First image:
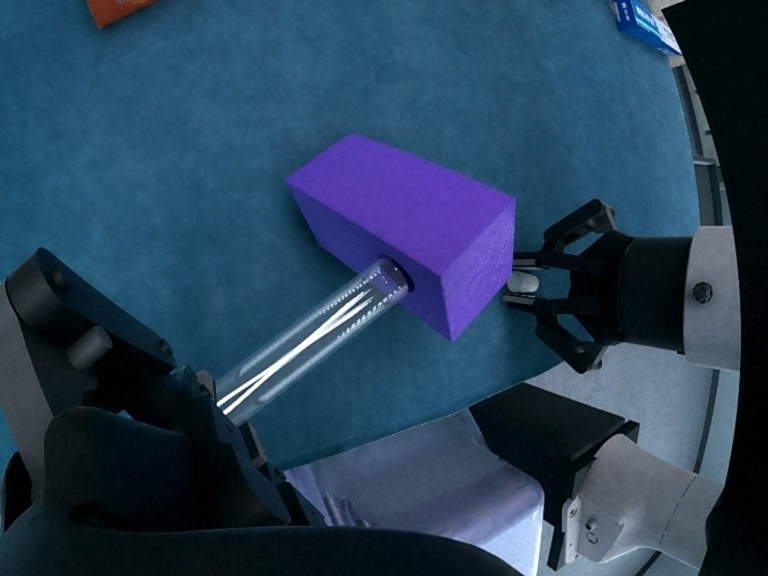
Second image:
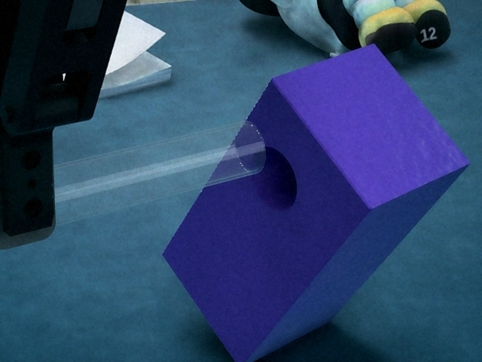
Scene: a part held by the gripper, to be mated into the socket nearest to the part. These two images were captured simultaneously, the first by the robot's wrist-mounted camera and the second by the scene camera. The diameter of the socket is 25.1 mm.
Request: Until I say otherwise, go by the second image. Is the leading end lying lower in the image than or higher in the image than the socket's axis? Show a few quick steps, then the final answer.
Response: Leading end at (250, 147), socket at (273, 179)
Gap along the axis ≈ 7.1 mm
Pushed straight in, it lands at (264, 141)
Its miss has a component of 38.0 px toward the top of the picture
Scale that way ≈ 2.71 px/mm
Offset = 38.0 / 2.71 = 14.0 mm
Final answer: higher
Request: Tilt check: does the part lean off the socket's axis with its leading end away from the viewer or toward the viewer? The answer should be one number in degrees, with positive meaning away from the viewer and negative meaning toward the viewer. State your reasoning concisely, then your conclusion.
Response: Leading end at (250, 147)
50 mm back along its center line: (132, 176)
If it were straight, that would be at (142, 188)
The difference has a component of 6.1 px away from the viewer
At about 1.59 px/mm, that's 6.1 / 1.59 = 3.8 mm
Its rear end leans asin(3.8 / 50) = 4° that way, so its leading end points toward the viewer
Final answer: -4
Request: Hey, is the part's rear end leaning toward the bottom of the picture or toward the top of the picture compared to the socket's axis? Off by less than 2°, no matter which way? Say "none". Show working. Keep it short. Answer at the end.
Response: Leading end at (250, 147)
50 mm back along its center line: (132, 176)
If it were straight, that would be at (142, 188)
The difference has a component of 15.0 px toward the top of the picture
At about 2.94 px/mm, that's 15.0 / 2.94 = 5.1 mm
Its rear end leans asin(5.1 / 50) = 6° that way, so its leading end points toward the bottom of the picture
Final answer: up
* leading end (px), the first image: (393, 276)
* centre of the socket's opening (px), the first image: (396, 273)
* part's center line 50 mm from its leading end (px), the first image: (303, 345)
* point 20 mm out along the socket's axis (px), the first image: (367, 300)
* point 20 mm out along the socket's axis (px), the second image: (233, 195)
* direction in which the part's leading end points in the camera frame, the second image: [0.81, -0.22, 0.54]
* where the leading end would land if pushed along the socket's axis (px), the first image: (404, 266)
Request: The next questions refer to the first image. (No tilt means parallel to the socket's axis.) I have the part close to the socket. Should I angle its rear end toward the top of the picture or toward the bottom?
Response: Bottom
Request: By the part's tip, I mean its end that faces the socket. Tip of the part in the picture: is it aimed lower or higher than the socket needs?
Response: lower
